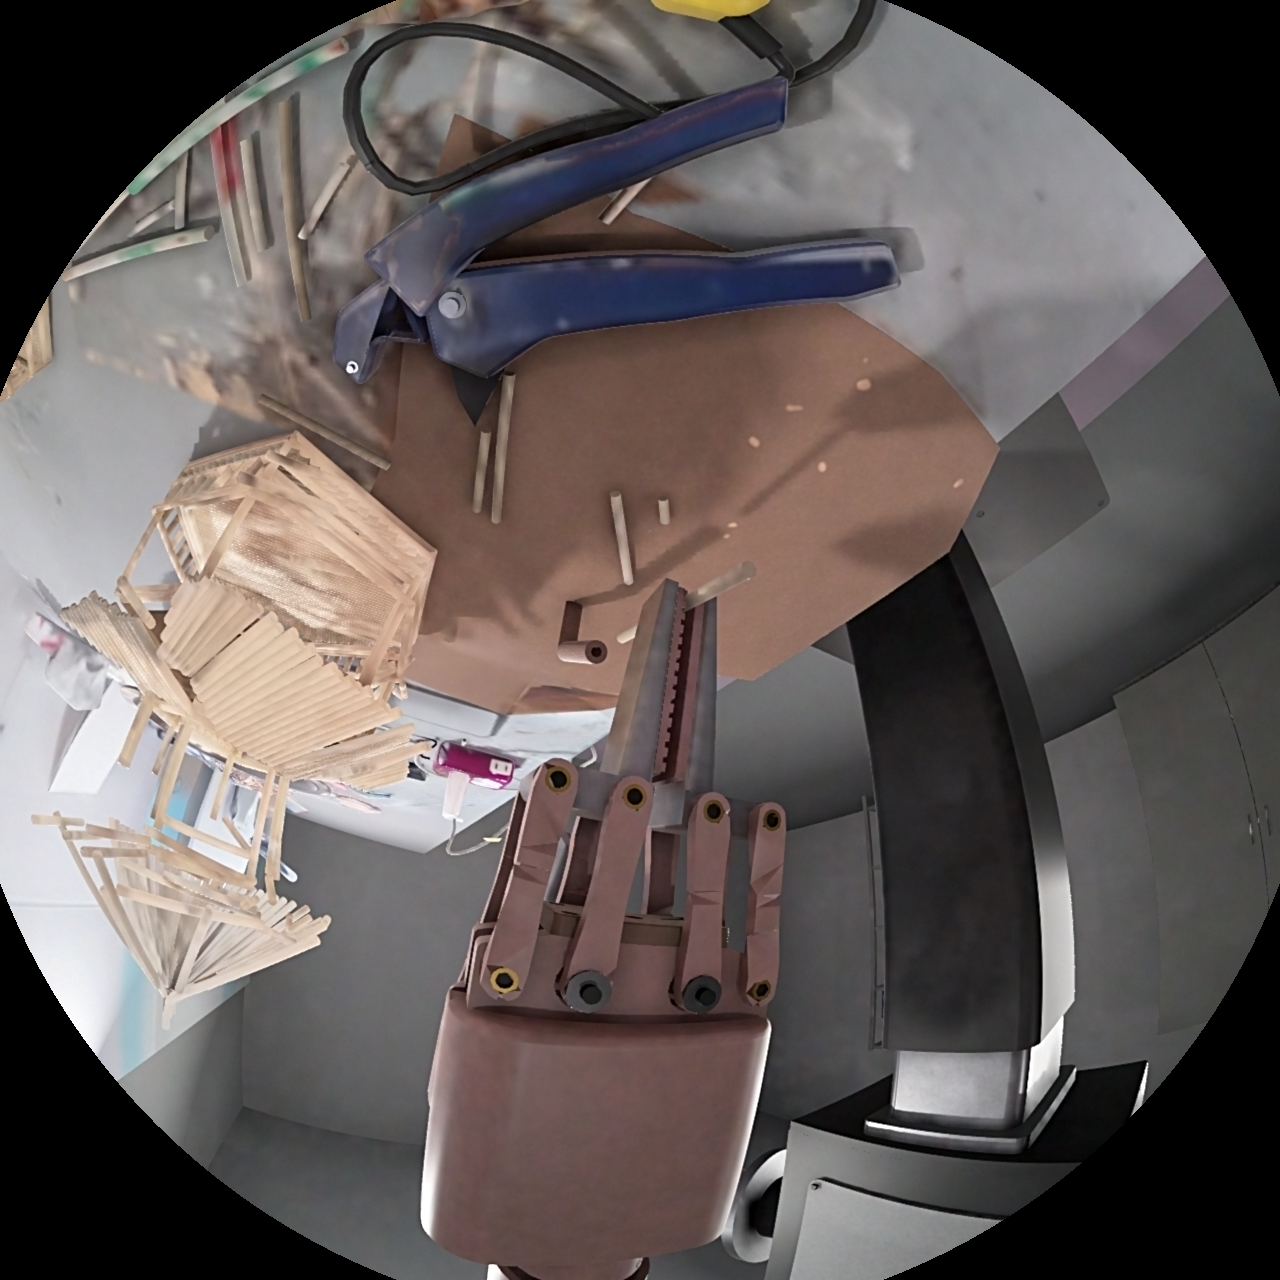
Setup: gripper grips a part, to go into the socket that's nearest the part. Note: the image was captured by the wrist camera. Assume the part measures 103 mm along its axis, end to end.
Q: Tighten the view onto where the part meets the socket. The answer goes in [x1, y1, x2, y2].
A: [570, 600, 670, 700]
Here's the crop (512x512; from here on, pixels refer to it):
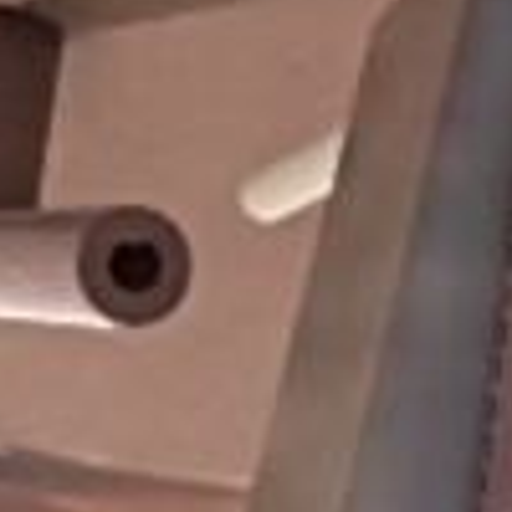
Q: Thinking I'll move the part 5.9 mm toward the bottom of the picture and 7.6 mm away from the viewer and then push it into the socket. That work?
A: Not yet. That move goes the wrong way. Tilt the part's rear end 8° toward the bottom of the picture and 4° away from the viewer, pivoting on its leading end. Shift the part 5.9 mm toward the bottom of the picture and 7.6 mm toward the viewer. Then slide it straight in.
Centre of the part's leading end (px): x=265, y=195
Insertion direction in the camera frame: [-0.40, 0.02, 0.92]
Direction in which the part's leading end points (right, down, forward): [-0.33, 0.16, 0.93]
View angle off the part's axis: 19°
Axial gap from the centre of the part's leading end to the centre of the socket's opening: 12.8 mm
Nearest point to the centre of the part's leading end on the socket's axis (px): x=182, y=267
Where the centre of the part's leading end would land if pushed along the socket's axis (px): x=213, y=198
